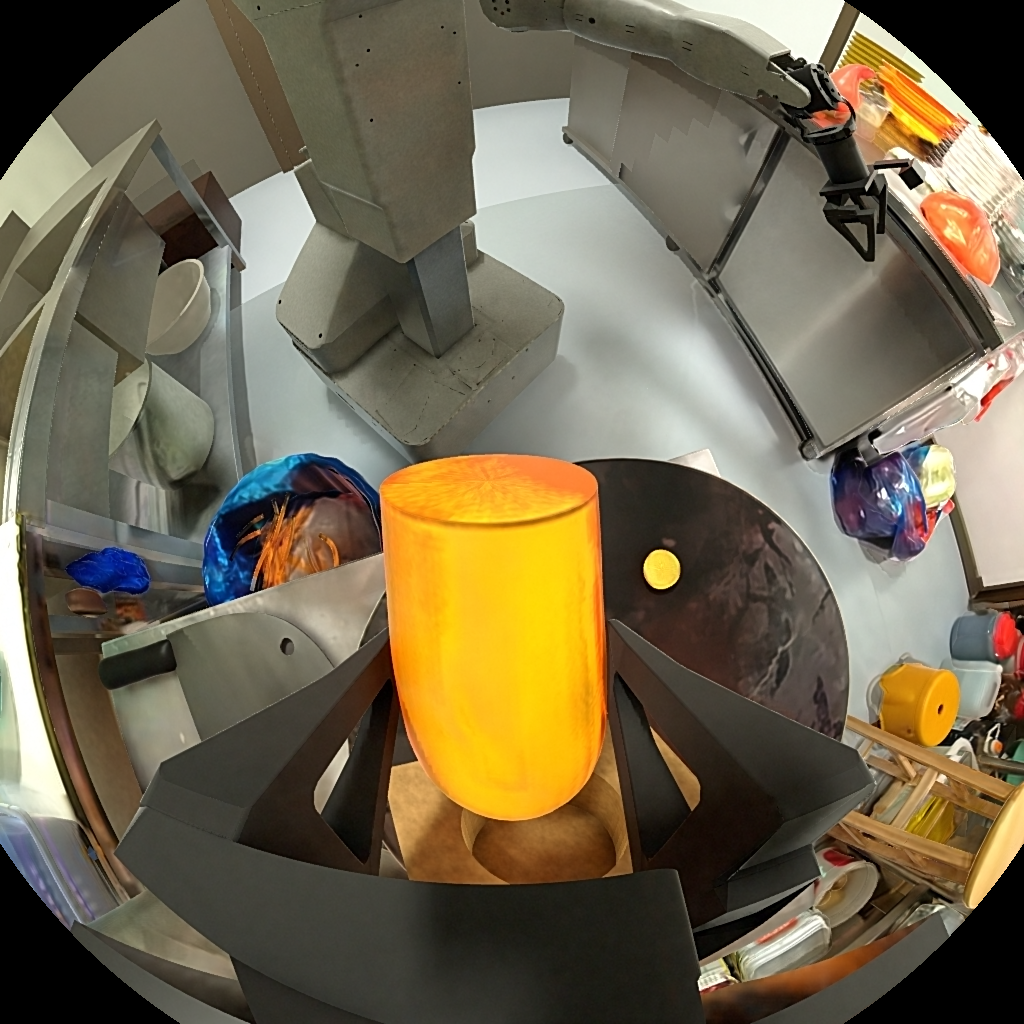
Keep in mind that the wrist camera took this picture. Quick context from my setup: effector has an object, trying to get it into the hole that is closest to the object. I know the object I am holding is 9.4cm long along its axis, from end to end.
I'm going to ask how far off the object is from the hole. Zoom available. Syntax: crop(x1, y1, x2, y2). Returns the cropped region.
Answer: crop(250, 310, 870, 930)
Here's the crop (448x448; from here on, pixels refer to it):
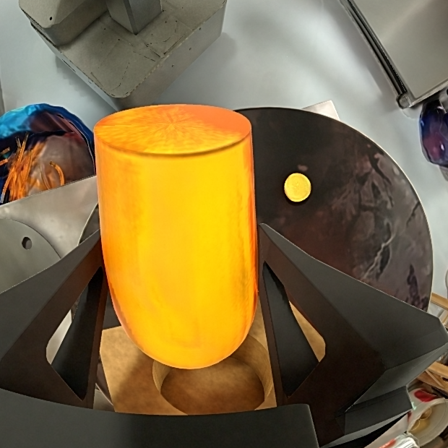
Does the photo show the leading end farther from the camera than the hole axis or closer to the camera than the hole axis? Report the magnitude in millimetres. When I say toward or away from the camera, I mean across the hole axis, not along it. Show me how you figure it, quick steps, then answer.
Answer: Leading end at [186, 326], hole at [212, 370]
Gap along the axis ≈ 34.1 mm
Pushed straight in, it lands at [189, 360]
Its miss has a component of 11.3 px farther from the camera
Scale that way ≈ 1.58 px/mm
Offset = 11.3 / 1.58 = 7.2 mm
So: Farther, 7.2 mm
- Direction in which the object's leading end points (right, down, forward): [0.04, 0.93, 0.37]
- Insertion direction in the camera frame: [0.04, 0.93, 0.37]
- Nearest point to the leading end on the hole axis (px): [213, 338]
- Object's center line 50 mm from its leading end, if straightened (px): [179, 245]
